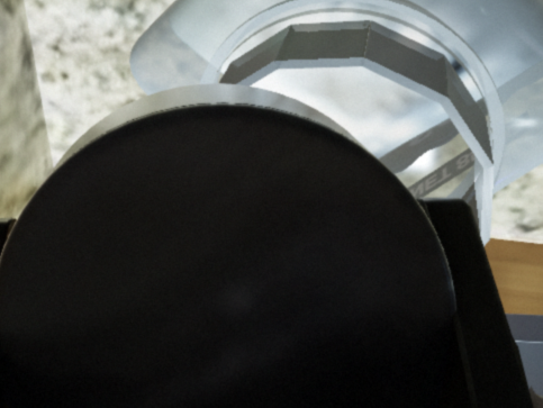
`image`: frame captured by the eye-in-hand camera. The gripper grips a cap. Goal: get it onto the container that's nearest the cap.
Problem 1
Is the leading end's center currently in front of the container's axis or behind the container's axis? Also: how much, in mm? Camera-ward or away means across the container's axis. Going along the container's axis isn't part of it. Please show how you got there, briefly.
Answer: Leading end at x=216, y=276, container at x=327, y=198
Gap along the axis ≈ 19.9 mm
Pushed straight on, it lands at x=245, y=200
Its miss has a component of 25.5 px away from the viewer
Scale that way ≈ 5.05 px/mm
Offset = 25.5 / 5.05 = 5.0 mm
=> 5.0 mm behind
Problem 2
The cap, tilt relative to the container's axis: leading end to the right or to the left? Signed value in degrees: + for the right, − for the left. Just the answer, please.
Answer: -11
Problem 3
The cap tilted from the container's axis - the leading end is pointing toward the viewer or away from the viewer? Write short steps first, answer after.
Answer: Leading end at x=216, y=276
10 mm back along its center line: x=218, y=305
If it were straight, that would be at x=197, y=325
The difference has a component of 20.1 px toward the viewer
At about 5.58 px/mm, that's 20.1 / 5.58 = 3.6 mm
Its back end leans asin(3.6 / 10) = 21° that way, so its leading end points away from the viewer
=> Away
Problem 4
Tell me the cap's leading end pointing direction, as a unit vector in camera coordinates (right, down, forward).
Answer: [0.01, -0.19, 0.98]
